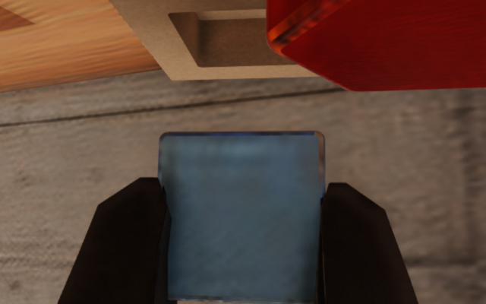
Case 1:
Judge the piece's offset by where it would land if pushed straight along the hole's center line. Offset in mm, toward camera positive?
12 mm

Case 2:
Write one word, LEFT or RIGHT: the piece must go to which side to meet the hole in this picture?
RIGHT

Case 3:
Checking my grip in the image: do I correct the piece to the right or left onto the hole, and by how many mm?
Right, 2 mm
